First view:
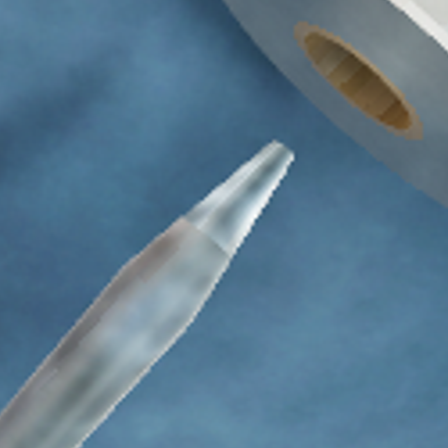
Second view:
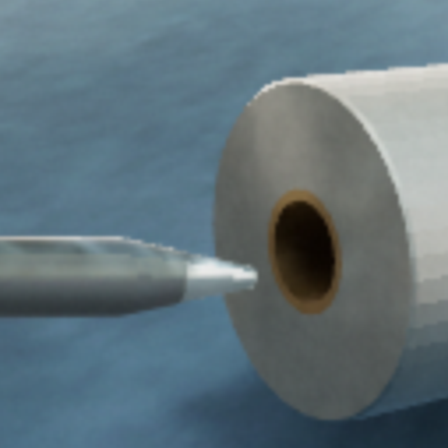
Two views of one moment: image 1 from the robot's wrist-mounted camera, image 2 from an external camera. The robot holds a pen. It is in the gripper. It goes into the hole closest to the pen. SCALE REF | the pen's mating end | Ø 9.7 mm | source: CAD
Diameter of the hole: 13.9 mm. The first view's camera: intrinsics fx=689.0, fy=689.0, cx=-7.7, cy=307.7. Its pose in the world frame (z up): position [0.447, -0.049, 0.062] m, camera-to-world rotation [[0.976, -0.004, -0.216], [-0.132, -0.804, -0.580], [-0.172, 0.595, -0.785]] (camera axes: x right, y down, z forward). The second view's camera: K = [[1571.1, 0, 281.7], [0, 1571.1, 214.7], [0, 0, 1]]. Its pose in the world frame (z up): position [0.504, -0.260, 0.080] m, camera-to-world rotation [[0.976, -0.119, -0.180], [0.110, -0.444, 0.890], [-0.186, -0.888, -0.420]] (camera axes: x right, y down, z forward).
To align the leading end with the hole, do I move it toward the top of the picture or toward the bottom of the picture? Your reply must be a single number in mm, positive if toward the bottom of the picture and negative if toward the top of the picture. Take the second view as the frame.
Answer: -2.1
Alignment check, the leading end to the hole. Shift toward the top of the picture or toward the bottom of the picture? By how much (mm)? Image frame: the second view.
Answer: up, 2.1 mm
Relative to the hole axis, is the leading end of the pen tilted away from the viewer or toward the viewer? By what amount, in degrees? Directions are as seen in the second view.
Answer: away, 5 degrees
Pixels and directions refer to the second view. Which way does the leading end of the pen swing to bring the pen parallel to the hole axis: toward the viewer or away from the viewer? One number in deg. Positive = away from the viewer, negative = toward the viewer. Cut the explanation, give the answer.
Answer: -5
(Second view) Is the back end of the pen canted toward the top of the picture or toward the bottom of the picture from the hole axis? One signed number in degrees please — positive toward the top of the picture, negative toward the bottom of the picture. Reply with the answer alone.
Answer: +8
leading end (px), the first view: x=283, y=149
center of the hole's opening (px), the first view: x=356, y=82
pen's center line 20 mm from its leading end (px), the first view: x=160, y=290
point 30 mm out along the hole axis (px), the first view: x=140, y=286
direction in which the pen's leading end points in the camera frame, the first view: [0.63, -0.76, -0.17]
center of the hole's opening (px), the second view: x=303, y=252
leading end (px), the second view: x=250, y=277
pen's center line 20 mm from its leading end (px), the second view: x=120, y=277
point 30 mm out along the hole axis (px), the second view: x=104, y=284
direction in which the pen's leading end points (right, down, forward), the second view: [0.78, 0.03, 0.62]
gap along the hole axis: 8.9 mm
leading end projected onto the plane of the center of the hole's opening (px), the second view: x=306, y=267
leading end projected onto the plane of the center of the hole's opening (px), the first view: x=351, y=84
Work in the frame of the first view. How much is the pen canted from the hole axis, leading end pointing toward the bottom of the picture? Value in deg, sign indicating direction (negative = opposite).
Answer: -6
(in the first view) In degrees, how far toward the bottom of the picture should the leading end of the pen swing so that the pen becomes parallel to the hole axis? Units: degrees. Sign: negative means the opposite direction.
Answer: +6
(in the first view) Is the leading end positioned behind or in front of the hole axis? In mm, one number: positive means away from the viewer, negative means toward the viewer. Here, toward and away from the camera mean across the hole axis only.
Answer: +2.1
